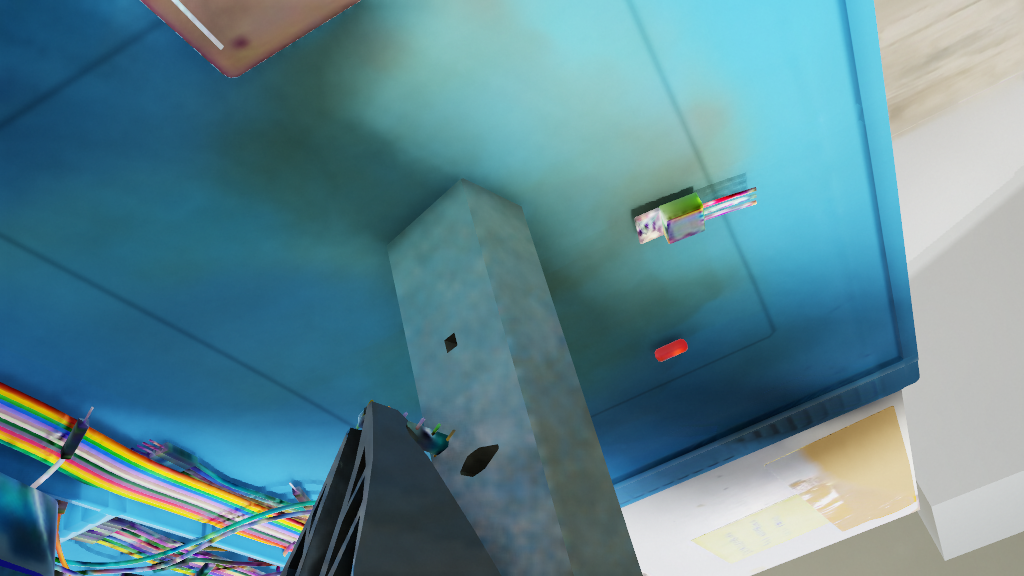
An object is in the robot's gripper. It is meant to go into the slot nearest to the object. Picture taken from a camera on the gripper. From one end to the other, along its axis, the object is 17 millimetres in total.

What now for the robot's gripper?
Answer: Swing the object's tail end 8° down in the image and 14° toward the camera, pivoting on its leading end. Move the object 2 mm down in the image. Then push it straight in.

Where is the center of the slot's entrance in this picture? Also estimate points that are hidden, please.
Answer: (479, 460)

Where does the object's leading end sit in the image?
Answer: (448, 445)

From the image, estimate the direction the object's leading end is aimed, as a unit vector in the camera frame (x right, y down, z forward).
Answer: [0.80, 0.39, 0.46]

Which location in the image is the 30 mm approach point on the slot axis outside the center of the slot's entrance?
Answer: (340, 434)

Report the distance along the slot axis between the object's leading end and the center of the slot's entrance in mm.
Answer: 7 mm

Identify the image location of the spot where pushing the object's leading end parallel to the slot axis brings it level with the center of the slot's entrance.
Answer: (478, 451)
